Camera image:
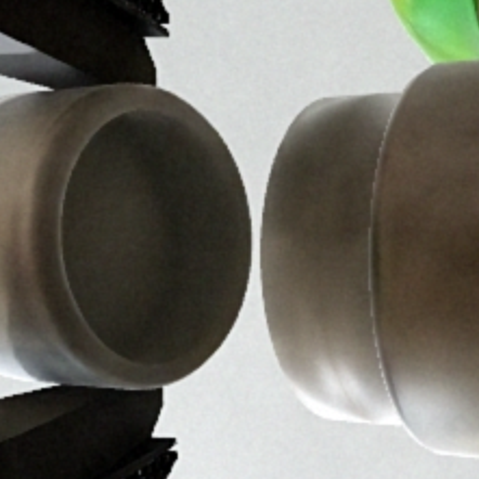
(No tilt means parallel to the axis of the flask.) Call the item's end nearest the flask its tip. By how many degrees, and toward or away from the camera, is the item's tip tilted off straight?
2 degrees, toward the camera.
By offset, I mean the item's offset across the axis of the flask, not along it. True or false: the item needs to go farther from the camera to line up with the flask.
False
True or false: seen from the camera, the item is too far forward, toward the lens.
False
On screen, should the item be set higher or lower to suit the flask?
lower
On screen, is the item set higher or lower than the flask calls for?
higher
